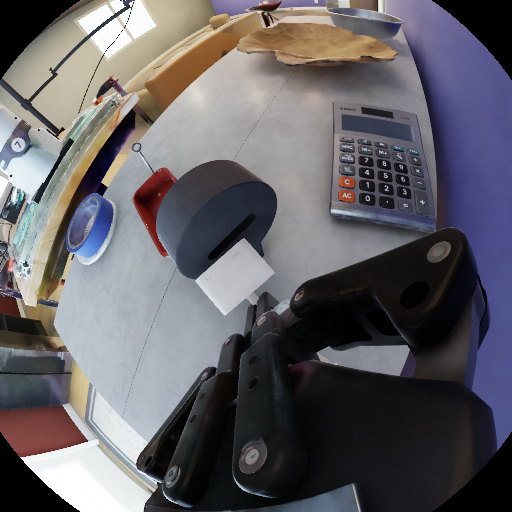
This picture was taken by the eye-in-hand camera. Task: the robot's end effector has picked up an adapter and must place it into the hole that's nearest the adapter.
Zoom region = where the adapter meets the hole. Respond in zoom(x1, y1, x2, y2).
zoom(140, 180, 290, 330)
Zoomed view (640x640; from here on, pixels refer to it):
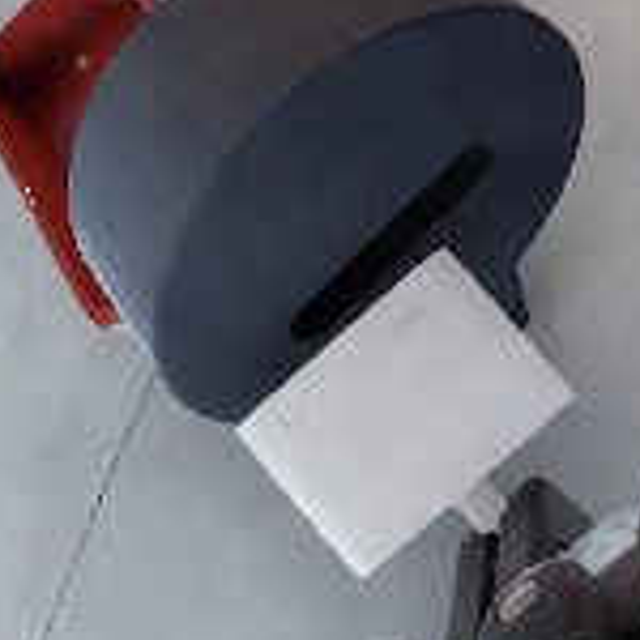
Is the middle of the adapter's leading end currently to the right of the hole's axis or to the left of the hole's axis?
Left
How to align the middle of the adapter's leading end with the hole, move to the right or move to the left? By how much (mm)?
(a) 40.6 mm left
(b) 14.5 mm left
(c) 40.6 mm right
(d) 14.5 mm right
d
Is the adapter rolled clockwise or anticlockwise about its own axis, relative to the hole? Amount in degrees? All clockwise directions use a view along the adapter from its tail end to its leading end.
Clockwise, 2°
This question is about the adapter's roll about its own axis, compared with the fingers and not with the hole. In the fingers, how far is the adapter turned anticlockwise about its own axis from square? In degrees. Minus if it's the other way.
-10
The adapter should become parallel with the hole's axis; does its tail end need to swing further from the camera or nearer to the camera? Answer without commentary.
Nearer
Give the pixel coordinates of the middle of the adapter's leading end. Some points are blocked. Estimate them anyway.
(339, 341)
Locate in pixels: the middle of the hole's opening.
(393, 241)
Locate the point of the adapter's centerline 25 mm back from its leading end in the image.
(462, 483)
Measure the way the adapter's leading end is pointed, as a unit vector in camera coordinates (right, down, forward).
[-0.66, -0.75, 0.07]
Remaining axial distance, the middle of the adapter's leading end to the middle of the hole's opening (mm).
6.4 mm
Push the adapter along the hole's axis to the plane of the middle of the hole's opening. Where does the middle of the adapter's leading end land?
(313, 309)
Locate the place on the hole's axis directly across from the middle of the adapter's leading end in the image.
(421, 271)
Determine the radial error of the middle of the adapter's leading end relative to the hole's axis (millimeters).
14.5 mm
